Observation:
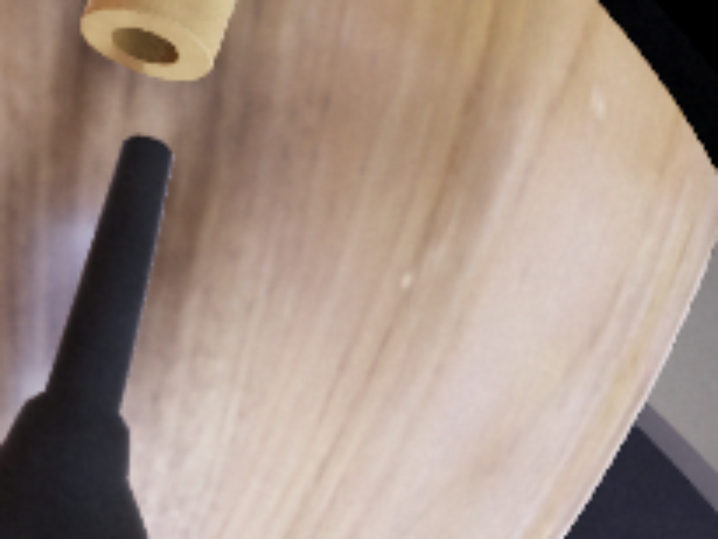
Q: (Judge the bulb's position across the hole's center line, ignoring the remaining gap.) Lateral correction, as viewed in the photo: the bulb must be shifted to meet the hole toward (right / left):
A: Left
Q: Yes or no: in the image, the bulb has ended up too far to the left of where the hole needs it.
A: No
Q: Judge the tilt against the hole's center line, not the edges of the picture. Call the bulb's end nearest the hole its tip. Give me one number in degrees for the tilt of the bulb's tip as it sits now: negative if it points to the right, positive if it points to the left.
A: +6°
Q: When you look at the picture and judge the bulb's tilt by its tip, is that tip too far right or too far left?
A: The tip is too far left.
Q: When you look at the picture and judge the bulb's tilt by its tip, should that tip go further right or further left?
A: The tip should go further right.
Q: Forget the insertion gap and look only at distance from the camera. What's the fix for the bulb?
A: Move it away from the camera.
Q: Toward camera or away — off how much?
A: 4 mm toward the camera.
